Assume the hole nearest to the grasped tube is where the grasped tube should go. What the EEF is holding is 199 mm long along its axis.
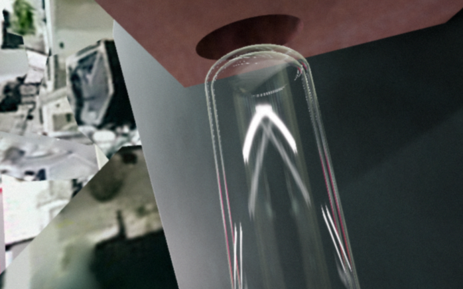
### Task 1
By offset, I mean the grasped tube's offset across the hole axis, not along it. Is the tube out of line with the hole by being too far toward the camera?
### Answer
No
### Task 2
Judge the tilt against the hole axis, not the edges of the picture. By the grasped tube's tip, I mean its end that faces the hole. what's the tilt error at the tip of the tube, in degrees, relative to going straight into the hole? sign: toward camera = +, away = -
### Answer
-4°
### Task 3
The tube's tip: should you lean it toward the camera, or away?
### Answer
toward
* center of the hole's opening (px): (250, 39)
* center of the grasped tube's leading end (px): (252, 51)
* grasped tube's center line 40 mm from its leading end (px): (293, 271)
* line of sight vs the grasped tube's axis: 65°
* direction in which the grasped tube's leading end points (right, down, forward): [-0.18, -0.94, 0.28]
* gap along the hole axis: 0.0016 m
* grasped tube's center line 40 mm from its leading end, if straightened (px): (308, 263)
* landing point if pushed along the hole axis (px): (251, 44)
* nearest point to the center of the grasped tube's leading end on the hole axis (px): (252, 47)
